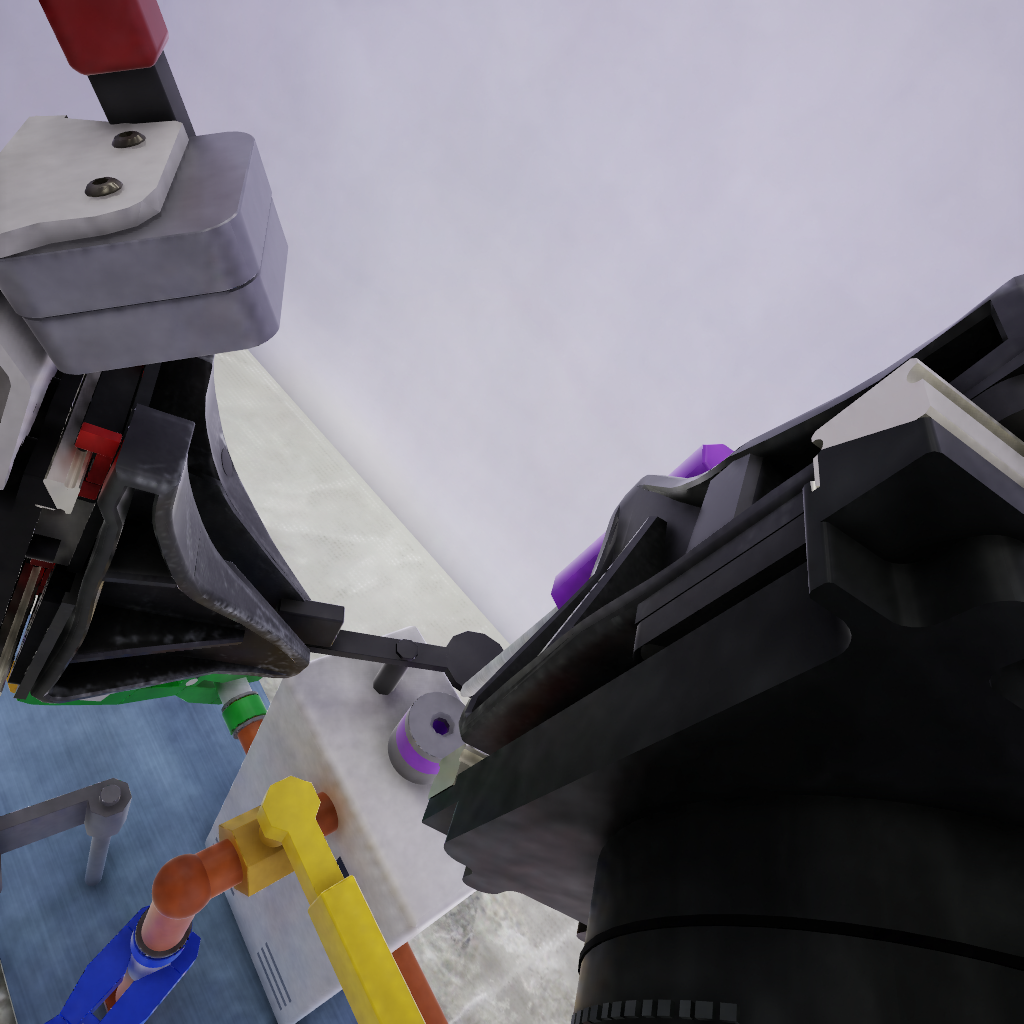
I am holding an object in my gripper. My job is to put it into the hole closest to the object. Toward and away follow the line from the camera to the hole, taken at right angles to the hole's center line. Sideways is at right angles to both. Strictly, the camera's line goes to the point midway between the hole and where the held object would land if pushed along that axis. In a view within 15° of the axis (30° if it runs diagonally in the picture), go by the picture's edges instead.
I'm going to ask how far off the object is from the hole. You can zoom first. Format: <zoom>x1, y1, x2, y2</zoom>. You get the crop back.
<zoom>350, 610, 520, 780</zoom>
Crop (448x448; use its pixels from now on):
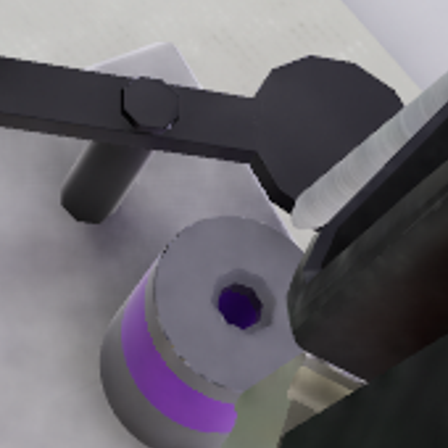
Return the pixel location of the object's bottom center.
[298, 221]
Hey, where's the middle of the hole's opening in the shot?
[243, 301]
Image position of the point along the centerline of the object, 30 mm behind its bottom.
[410, 128]
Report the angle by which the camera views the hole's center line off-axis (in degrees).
34 degrees
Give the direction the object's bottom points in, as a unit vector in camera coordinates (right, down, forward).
[-0.51, 0.55, 0.66]
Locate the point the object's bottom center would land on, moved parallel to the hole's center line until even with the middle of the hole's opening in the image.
[214, 323]
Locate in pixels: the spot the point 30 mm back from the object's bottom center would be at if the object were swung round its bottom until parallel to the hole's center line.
[393, 105]
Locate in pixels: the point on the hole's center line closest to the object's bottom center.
[329, 199]
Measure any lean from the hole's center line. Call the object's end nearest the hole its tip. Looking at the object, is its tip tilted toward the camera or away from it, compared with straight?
away
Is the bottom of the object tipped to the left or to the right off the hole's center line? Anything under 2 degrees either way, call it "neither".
left
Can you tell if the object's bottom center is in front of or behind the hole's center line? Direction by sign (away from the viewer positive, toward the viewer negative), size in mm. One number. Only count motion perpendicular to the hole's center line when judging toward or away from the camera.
-6.1
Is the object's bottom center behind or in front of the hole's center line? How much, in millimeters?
in front, 6.1 mm
